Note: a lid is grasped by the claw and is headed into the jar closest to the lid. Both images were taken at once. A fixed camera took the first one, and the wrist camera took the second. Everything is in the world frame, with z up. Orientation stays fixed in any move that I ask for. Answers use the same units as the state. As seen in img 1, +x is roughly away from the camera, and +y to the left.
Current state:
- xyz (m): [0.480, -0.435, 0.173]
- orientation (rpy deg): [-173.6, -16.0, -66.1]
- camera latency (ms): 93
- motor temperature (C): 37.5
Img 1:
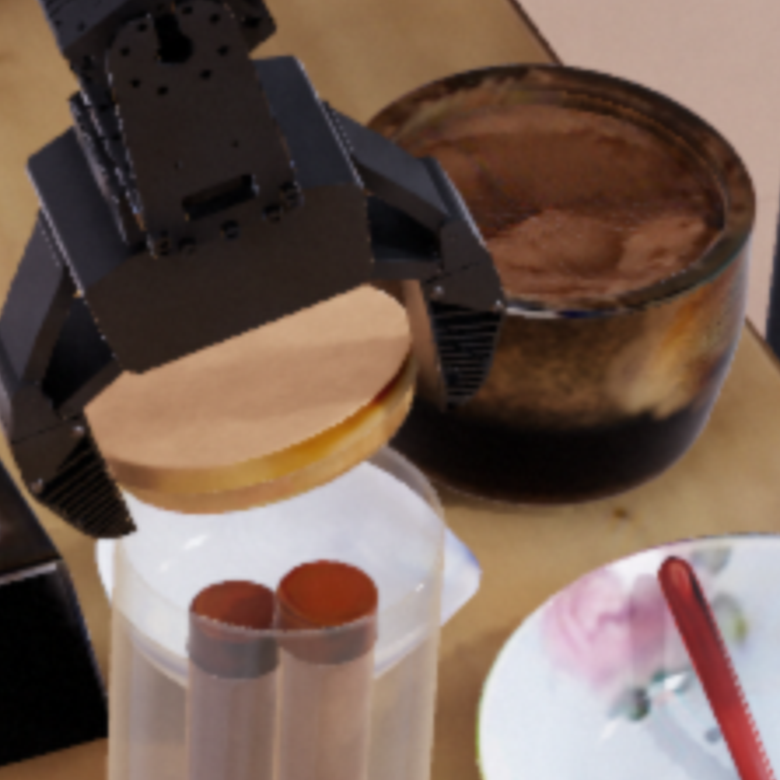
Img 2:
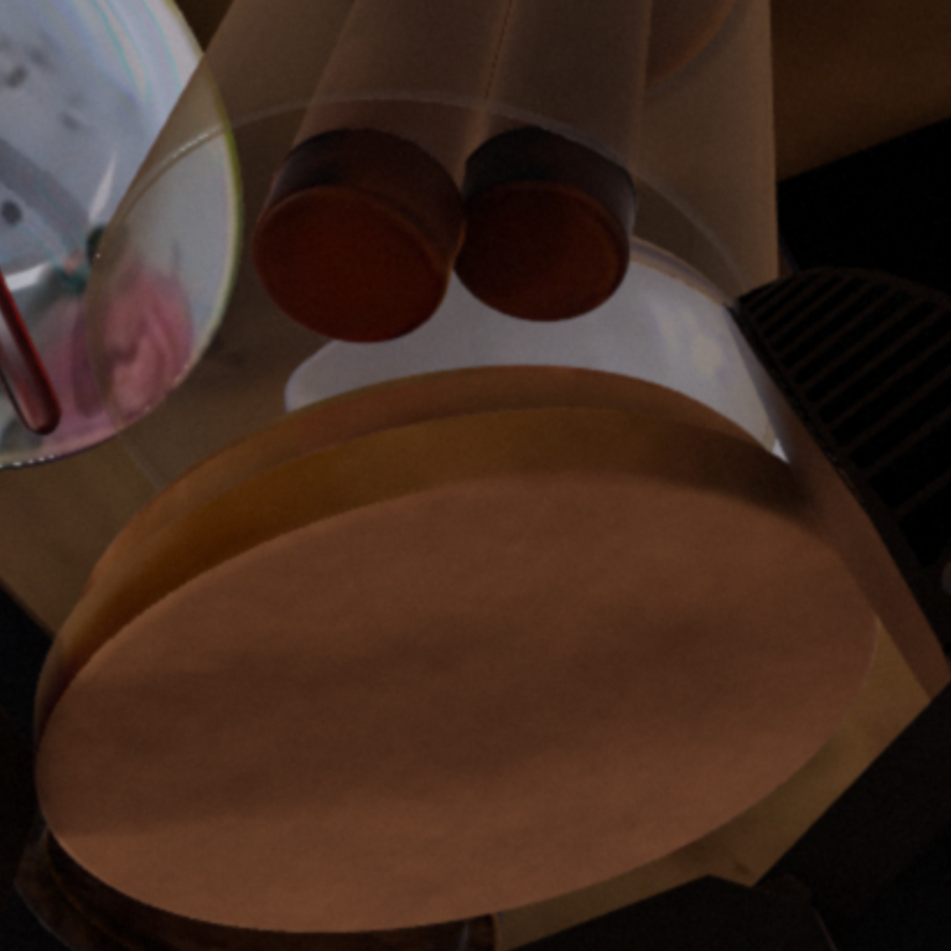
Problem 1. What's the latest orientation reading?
[-173.6, -16.0, -66.1]
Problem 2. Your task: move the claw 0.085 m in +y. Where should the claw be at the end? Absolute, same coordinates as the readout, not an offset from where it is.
[0.480, -0.350, 0.173]
